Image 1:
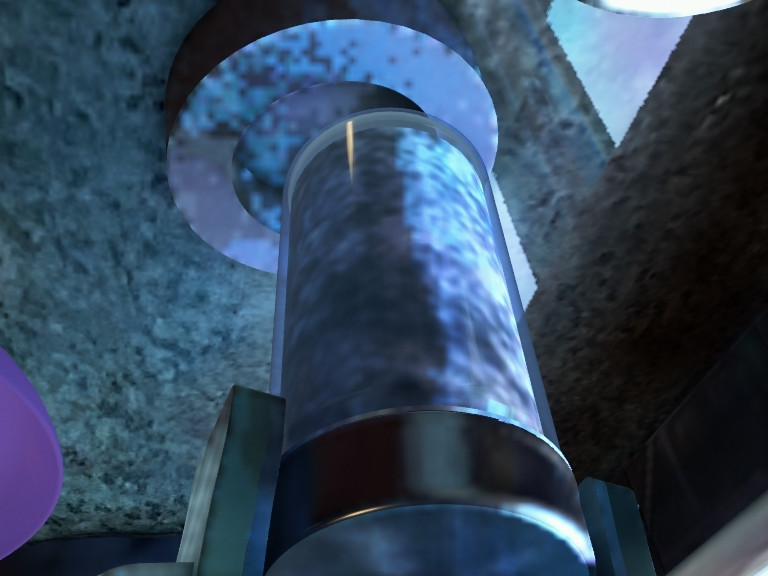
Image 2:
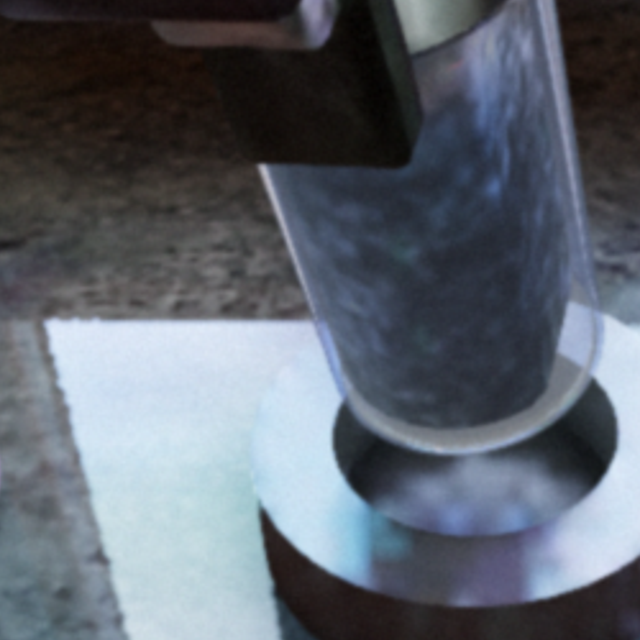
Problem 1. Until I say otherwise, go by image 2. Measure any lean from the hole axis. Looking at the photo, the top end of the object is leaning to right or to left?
left
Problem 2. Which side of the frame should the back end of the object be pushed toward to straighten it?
Right
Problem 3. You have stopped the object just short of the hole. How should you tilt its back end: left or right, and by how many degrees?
Right, 8°
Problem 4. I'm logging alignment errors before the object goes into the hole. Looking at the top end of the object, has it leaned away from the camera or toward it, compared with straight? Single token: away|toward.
toward
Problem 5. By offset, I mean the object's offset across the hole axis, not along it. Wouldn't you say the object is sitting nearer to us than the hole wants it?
No
